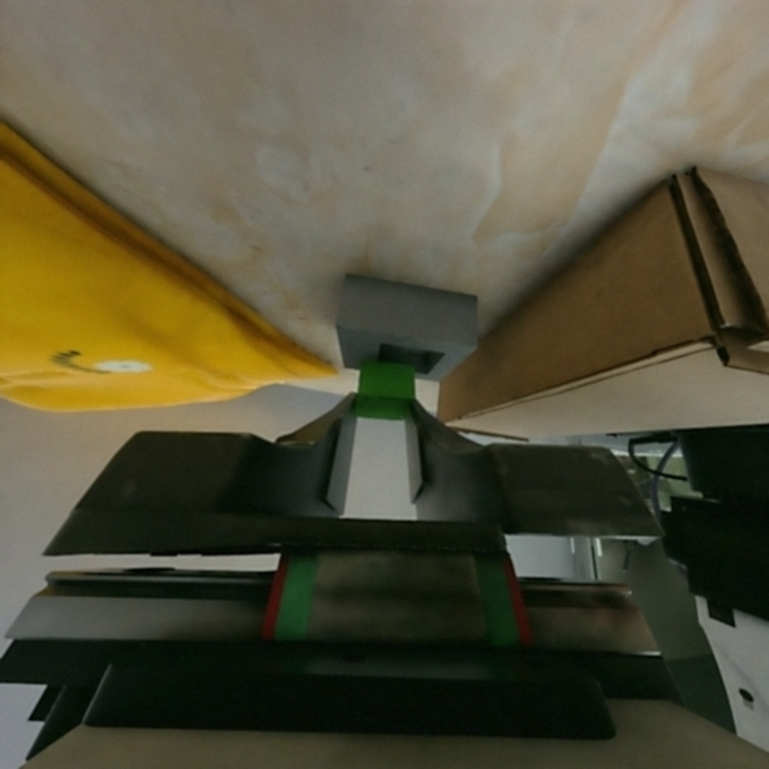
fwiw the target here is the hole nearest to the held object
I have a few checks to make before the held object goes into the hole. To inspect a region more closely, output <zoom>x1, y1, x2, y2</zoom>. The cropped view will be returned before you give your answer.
<zoom>310, 310, 510, 510</zoom>
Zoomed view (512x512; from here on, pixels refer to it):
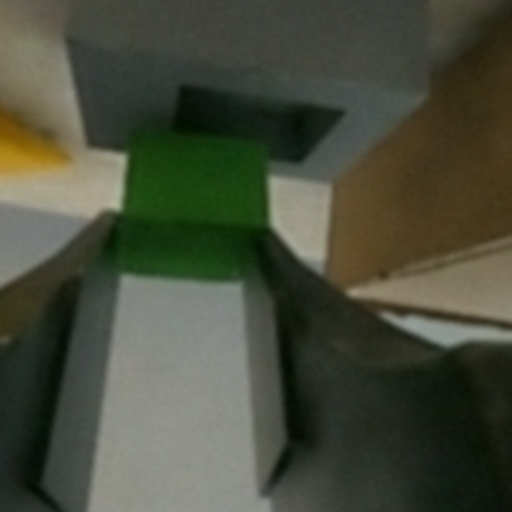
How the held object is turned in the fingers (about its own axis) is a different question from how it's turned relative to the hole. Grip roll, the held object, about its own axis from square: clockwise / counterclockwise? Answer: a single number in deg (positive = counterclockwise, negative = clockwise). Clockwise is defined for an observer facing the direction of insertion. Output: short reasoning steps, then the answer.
Across its leading end, its midline runs from [125, 165] to [250, 178]
Square in the fingers, that would run from [125, 170] to [252, 173]
So it's rolled about 9° clockwise
Answer: -9
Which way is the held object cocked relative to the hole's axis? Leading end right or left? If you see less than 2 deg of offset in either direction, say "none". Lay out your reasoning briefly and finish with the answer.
Leading end at [188, 171]
20 mm back along its center line: [186, 244]
If it were straight, that would be at [178, 250]
The difference has a component of 7.9 px right
At about 4.24 px/mm, that's 7.9 / 4.24 = 1.9 mm
Its tail end leans asin(1.9 / 20) = 5° that way, so its leading end points left
Answer: Left
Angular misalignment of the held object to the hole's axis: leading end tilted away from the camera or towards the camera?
Away
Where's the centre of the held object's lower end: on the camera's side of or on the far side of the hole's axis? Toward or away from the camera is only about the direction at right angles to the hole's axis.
Far side
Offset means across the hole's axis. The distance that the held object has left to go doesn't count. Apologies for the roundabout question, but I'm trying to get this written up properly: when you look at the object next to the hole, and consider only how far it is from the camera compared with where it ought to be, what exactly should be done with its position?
Move it closer to the camera
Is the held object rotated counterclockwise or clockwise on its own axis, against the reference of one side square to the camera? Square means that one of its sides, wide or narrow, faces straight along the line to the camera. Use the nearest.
Clockwise
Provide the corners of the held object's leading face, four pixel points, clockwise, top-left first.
[129, 126], [267, 142], [236, 208], [121, 197]
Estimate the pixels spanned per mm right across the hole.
4.5
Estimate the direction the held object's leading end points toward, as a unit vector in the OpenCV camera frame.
[0.02, -0.86, 0.52]
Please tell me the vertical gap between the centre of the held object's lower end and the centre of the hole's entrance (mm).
5.9
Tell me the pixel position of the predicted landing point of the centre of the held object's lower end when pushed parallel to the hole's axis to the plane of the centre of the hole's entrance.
[191, 149]
